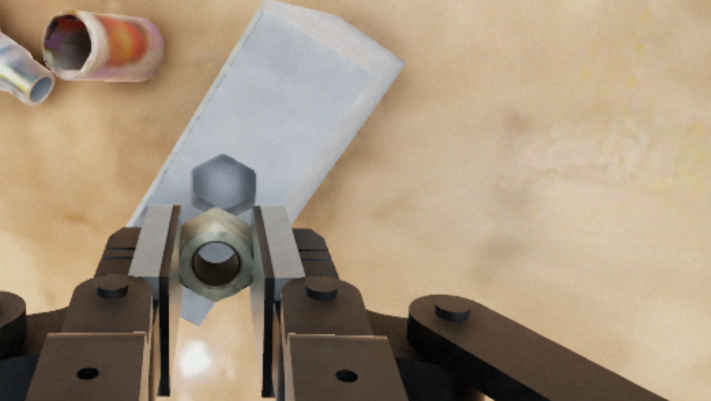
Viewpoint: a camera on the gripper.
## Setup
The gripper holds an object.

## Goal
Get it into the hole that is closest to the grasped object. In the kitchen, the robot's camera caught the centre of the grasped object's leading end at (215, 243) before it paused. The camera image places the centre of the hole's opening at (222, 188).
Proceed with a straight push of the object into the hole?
Not yet. Tilt the object's back end 3° left and 6° farther from the camera, pivoting on its leading end. Shift the object 1.6 mm closer to the camera. Then slide it straight in.
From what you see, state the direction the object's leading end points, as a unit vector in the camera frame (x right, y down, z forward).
[0.01, -0.27, 0.96]
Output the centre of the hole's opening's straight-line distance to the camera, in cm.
18.3 cm
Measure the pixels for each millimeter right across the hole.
4.2
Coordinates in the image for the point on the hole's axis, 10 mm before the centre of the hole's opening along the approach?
(220, 206)
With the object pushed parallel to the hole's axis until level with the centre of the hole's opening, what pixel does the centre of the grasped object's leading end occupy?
(222, 194)
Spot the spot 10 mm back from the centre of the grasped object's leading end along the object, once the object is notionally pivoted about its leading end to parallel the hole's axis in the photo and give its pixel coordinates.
(212, 267)
